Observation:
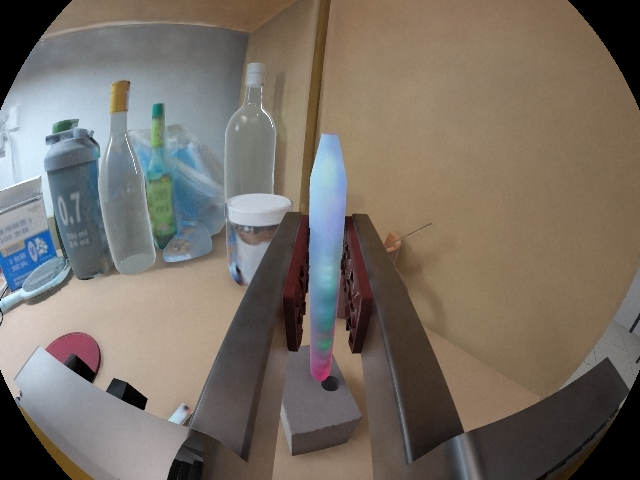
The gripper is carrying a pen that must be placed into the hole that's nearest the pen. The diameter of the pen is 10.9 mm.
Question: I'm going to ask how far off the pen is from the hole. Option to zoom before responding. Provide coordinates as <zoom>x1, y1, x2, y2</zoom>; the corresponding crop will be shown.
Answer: <zoom>260, 310, 360, 410</zoom>
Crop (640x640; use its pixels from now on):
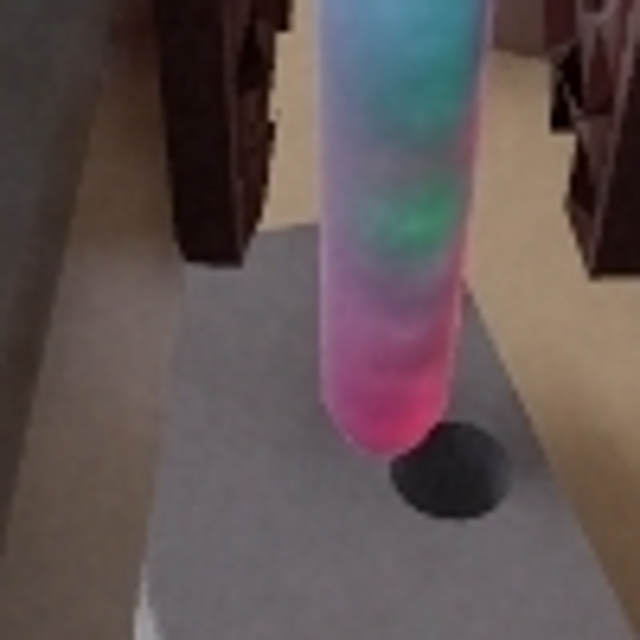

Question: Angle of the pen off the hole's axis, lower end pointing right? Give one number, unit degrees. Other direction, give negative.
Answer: 3

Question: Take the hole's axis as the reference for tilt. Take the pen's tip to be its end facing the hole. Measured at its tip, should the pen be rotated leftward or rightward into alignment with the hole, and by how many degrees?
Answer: Leftward, 3°

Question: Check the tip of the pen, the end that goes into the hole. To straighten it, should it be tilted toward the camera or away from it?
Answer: Toward the camera

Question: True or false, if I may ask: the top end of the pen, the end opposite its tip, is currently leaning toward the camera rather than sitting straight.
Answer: True

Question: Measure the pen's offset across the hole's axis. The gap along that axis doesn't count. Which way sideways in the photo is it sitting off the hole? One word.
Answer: left

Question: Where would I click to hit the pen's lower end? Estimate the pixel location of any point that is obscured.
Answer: (384, 419)

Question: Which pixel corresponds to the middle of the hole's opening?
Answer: (451, 470)

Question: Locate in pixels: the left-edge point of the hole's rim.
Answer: (390, 459)

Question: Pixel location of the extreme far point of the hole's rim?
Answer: (460, 422)

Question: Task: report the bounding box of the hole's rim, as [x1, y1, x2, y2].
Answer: [390, 422, 512, 520]

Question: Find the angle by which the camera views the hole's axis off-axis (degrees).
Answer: 32

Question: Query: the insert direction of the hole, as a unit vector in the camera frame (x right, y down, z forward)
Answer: [-0.09, 0.91, 0.40]

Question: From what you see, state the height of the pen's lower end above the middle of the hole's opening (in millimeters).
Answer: 8.4

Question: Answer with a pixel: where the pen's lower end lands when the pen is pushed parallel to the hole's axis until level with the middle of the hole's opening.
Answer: (376, 465)
